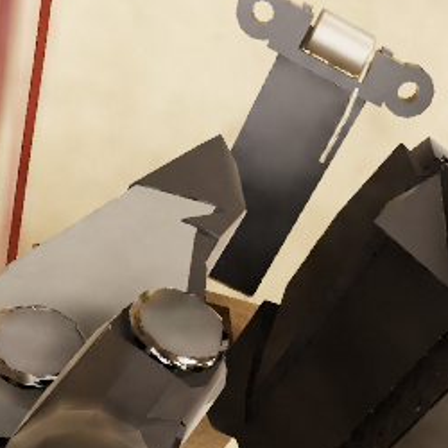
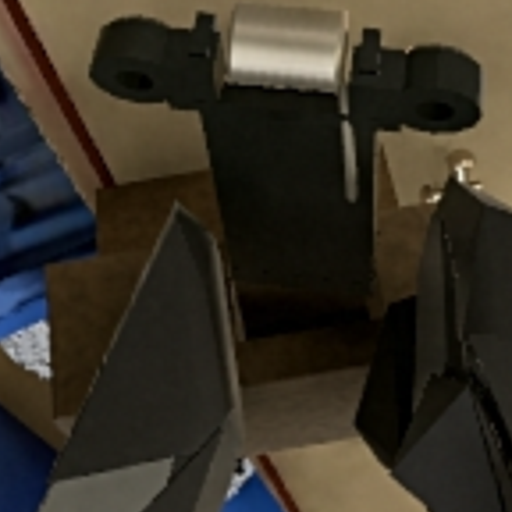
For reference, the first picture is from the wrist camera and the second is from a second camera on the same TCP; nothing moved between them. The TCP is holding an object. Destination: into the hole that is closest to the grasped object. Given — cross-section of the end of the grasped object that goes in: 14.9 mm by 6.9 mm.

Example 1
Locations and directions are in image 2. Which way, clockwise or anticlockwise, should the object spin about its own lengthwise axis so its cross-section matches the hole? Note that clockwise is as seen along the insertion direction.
anticlockwise
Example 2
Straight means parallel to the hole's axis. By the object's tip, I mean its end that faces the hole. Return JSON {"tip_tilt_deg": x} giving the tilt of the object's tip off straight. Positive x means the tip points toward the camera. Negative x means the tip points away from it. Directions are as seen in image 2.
{"tip_tilt_deg": 5}
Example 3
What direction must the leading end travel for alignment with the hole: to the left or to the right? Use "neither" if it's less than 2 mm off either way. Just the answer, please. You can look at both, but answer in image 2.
neither
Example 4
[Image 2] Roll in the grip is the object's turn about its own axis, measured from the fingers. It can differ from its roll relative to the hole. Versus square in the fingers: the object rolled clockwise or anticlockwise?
clockwise
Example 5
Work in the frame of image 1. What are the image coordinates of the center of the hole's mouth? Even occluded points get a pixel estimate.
(190, 313)
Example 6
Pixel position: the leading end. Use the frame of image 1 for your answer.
(214, 275)
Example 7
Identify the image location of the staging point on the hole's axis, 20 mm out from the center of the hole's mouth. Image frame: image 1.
(236, 234)
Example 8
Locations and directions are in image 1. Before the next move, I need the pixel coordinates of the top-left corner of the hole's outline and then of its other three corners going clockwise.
(147, 285), (229, 307), (233, 341), (146, 319)
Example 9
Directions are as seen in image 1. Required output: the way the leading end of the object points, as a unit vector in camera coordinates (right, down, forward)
[-0.45, 0.78, 0.43]
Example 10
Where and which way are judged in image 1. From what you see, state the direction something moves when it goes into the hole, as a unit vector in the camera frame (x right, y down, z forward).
[-0.46, 0.73, 0.50]
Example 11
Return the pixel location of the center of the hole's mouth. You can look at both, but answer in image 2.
(306, 289)
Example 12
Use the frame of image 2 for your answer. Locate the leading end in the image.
(307, 263)
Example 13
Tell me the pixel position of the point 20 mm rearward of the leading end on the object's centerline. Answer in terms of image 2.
(300, 182)
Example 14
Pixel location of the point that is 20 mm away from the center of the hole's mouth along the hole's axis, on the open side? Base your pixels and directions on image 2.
(301, 235)
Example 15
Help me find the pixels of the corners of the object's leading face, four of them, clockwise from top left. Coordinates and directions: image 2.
(244, 226), (378, 241), (372, 302), (234, 286)
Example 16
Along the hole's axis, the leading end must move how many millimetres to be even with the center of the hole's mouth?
10.2 mm
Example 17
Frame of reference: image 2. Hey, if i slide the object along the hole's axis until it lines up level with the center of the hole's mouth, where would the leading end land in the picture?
(308, 289)
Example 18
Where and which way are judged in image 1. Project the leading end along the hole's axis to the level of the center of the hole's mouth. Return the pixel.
(191, 313)
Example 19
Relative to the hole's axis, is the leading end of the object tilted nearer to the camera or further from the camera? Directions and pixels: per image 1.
nearer
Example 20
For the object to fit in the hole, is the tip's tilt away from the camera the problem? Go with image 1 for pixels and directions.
No
